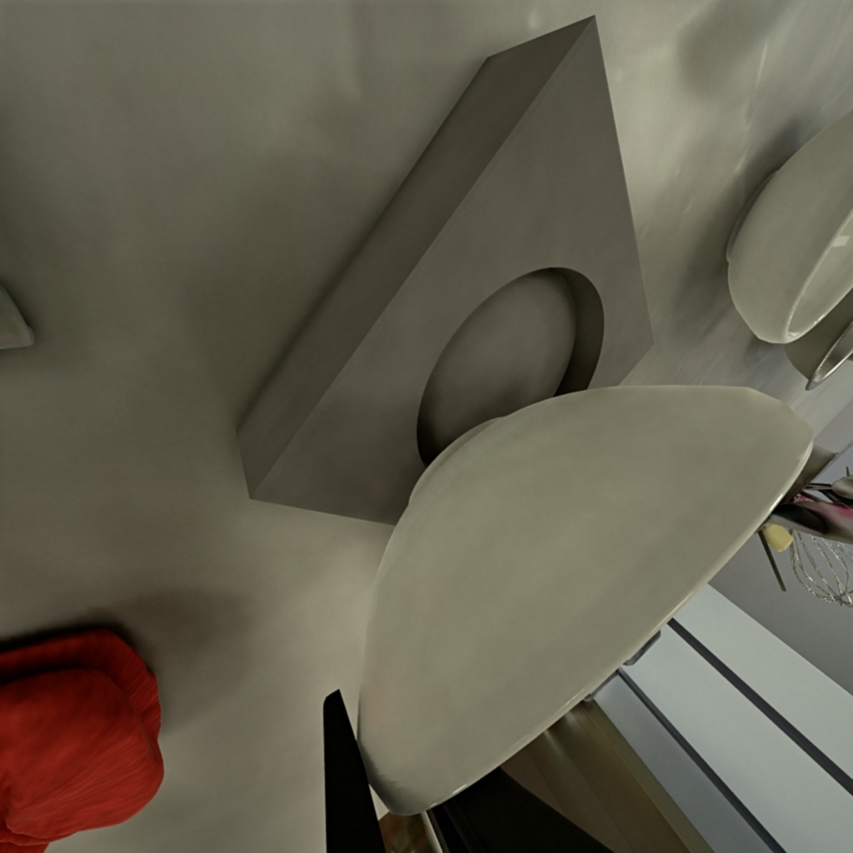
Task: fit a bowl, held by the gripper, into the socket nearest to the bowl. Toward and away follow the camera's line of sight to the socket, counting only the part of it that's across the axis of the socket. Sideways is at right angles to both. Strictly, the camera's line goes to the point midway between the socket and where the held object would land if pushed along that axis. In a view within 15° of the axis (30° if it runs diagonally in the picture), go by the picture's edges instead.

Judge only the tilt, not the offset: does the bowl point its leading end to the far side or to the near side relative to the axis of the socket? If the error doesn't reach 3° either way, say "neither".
Near side
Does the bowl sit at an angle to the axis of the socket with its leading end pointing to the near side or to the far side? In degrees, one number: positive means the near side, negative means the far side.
11
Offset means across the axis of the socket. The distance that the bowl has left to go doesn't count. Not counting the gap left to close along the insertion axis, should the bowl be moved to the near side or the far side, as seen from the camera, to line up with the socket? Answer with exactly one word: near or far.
far
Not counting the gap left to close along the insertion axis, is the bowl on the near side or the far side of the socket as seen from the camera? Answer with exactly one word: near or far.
near
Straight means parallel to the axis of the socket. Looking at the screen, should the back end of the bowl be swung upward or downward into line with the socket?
upward
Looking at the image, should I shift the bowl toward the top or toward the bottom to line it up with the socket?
Shift it toward the top of the image.
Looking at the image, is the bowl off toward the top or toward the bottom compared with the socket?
It's off toward the bottom of the image.
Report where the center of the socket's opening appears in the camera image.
[519, 396]
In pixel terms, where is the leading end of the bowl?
[466, 471]
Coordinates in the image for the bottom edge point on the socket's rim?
[444, 484]
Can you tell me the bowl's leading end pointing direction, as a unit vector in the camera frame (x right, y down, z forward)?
[-0.57, -0.63, 0.53]
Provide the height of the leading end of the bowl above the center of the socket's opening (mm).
5.3 mm
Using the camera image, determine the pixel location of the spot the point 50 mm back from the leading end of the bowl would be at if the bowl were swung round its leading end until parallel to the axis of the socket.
[590, 600]
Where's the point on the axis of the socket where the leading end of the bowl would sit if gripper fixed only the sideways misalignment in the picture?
[530, 403]
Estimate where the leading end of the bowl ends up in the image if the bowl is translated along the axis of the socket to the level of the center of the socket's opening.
[457, 462]
